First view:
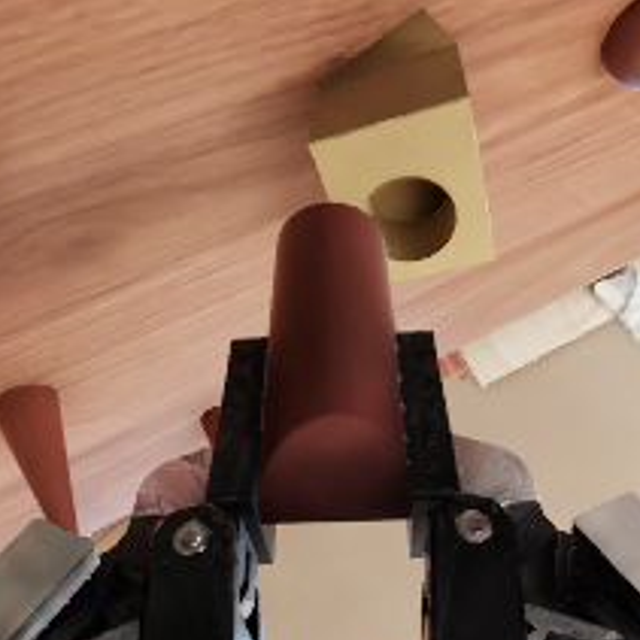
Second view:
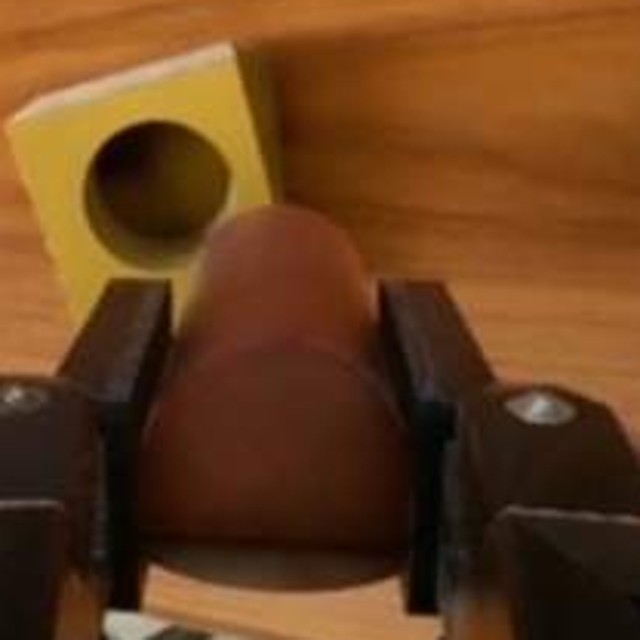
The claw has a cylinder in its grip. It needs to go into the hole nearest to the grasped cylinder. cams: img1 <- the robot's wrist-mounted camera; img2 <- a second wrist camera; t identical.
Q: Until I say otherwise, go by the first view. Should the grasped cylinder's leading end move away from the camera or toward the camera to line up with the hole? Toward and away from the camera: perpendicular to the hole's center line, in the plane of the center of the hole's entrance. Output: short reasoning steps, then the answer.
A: The first view: leading end at [331, 250], hole at [408, 221]
The second view: leading end at [278, 287], hole at [159, 198]
Let g be the gap along the axis, d the offset away from the first view's camera, and s the offset to the right in the first view
s ≈ -20.2 mm
In the first view it looks 5.8 mm out along the axis: 0.52 g + 0.85 d + 0.1 s = 5.8
In the second view it looks 10.3 mm out along the axis: 0.21 g - 0.97 d + 0.14 s = 10.3
Solving: g = 27.4 mm, d = -7.6 mm
Answer: Away
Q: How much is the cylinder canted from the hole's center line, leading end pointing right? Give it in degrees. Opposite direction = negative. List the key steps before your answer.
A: Leading end at [331, 250]
50 mm back along its center line: [334, 403]
If it were straight, that would be at [311, 402]
The difference has a component of 22.6 px right
At about 5.31 px/mm, that's 22.6 / 5.31 = 4.3 mm
Its tail end leans asin(4.3 / 50) = 5° that way, so its leading end points left
Answer: -5
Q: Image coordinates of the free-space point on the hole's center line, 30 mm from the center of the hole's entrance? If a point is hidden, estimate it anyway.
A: [410, 285]
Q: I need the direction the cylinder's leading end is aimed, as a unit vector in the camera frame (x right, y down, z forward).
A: [-0.04, -0.73, 0.68]
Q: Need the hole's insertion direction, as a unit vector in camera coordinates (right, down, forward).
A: [0.04, -0.73, 0.69]
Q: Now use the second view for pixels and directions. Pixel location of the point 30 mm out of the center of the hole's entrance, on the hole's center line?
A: [152, 239]
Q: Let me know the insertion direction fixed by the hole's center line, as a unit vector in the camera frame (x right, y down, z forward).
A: [-0.04, -0.36, 0.93]
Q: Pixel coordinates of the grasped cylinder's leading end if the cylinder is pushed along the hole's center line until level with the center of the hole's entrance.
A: [266, 243]
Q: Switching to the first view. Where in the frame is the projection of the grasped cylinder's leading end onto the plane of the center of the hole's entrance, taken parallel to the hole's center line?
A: [338, 194]
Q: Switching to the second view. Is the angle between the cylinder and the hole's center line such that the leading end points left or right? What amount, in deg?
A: Right, 5 degrees
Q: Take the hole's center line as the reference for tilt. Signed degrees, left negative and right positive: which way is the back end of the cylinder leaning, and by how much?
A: -5°
